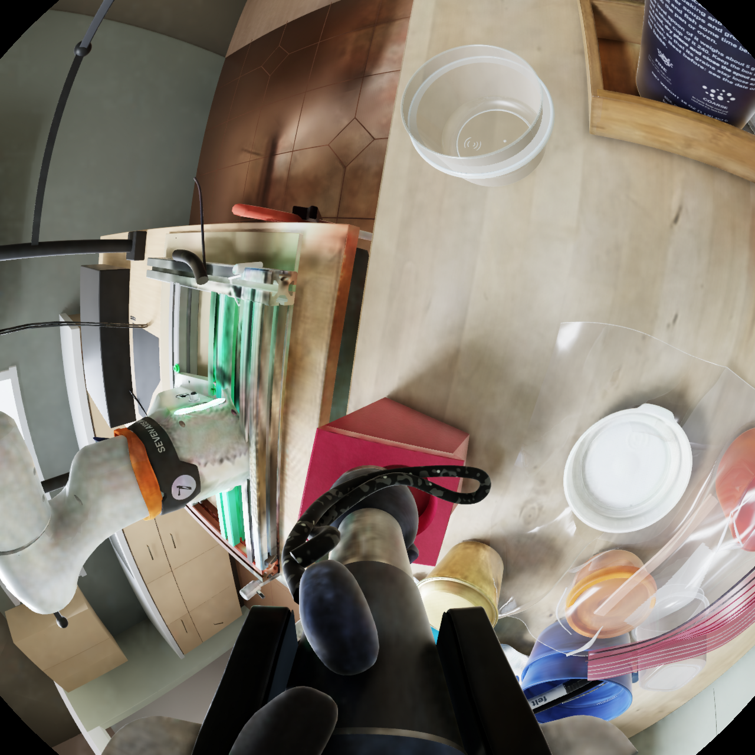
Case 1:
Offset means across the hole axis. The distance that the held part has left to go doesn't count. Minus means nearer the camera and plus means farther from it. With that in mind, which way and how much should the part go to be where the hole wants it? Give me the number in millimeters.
+8.4 mm
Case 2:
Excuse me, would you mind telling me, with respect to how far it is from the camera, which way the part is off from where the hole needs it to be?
Too near the camera
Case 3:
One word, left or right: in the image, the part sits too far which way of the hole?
left
